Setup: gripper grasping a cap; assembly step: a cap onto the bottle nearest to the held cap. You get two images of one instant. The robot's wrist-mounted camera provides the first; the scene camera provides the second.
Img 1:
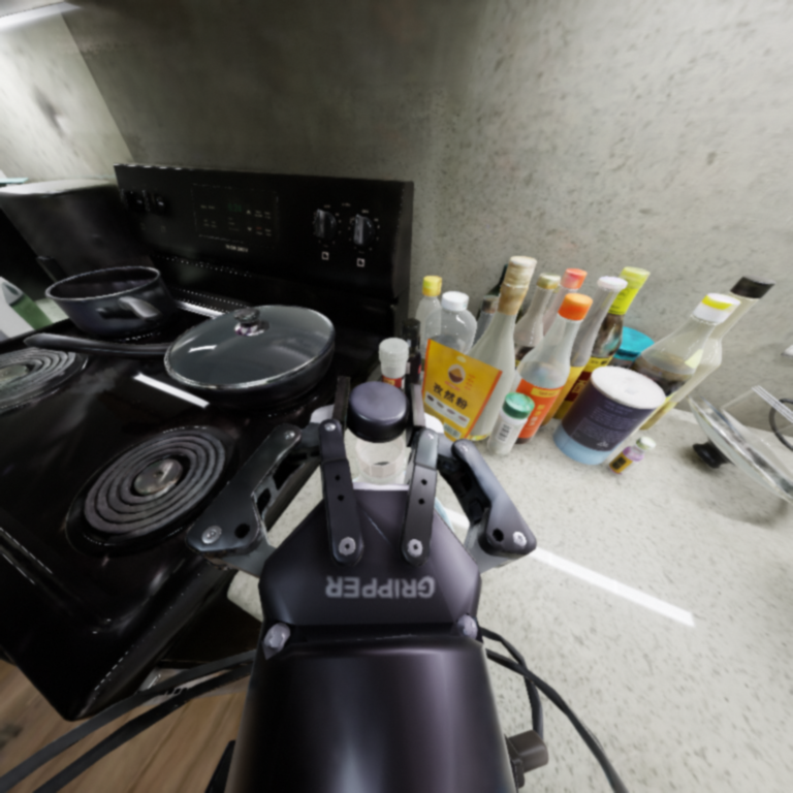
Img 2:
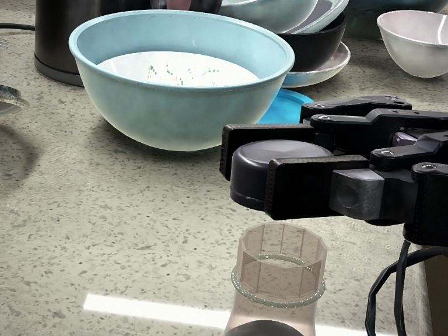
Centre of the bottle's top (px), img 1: (380, 445)
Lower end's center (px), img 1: (376, 418)
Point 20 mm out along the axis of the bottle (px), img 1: (379, 427)
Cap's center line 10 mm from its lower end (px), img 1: (378, 408)
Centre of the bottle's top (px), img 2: (283, 244)
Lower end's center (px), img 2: (282, 195)
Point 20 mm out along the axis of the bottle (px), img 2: (288, 200)
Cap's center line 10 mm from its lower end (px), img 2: (283, 171)
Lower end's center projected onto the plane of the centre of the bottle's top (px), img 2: (275, 248)
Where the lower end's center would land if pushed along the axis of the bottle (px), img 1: (377, 440)
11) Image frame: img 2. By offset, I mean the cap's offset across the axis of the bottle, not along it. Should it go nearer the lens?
No
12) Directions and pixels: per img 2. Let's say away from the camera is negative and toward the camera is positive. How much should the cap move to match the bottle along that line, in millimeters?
-4.1 mm
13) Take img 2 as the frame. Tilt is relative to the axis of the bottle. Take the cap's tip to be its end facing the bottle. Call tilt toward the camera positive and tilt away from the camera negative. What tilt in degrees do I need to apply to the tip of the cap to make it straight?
-8°
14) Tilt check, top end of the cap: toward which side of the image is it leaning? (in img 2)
Left
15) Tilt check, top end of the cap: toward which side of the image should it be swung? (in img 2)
Right
